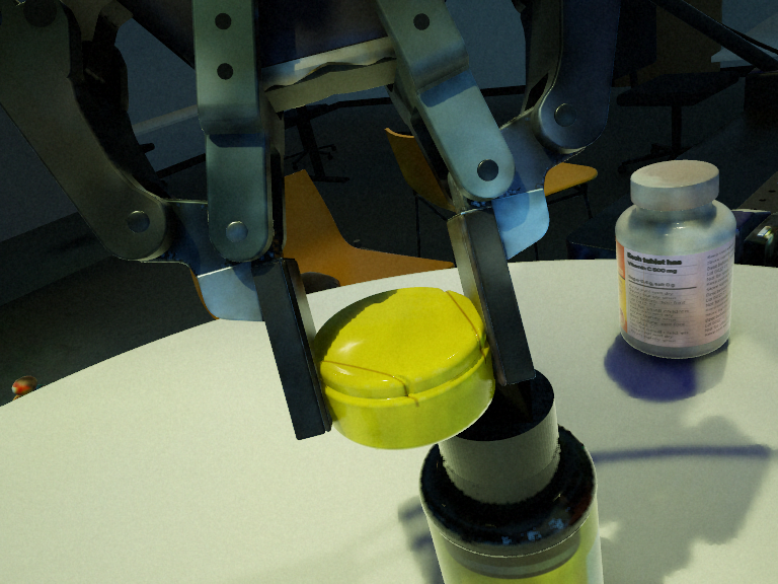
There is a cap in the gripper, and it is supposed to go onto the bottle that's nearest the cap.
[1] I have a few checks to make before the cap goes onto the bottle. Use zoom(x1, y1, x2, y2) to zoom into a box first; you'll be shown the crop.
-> zoom(140, 164, 560, 584)
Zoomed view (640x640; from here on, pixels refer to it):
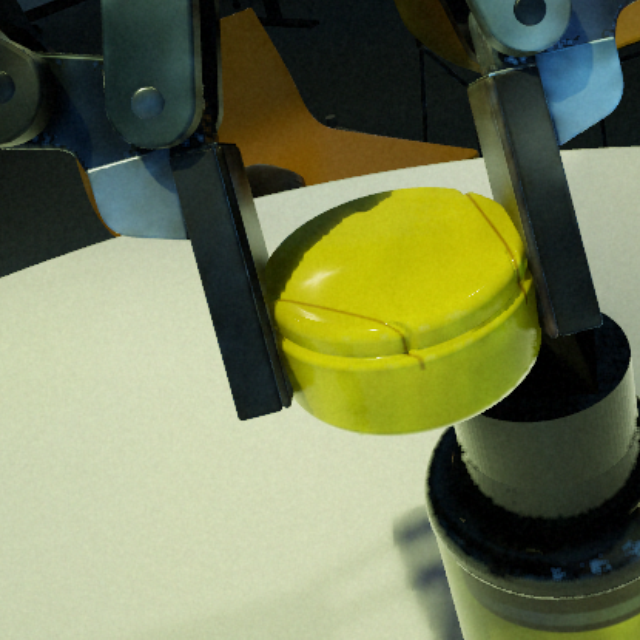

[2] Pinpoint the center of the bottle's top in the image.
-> (533, 355)

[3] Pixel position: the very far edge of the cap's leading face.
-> (403, 273)

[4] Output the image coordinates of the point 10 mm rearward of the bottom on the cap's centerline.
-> (398, 289)

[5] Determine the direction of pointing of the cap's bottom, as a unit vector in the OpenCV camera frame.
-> [0.20, 0.87, 0.46]

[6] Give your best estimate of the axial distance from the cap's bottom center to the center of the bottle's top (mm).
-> 17

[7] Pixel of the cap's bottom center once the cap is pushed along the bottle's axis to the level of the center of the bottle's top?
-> (432, 426)

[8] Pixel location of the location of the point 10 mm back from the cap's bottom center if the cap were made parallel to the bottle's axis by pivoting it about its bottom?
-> (397, 289)

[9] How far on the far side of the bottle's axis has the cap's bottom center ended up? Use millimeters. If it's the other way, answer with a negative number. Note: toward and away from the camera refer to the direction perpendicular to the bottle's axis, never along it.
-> -13
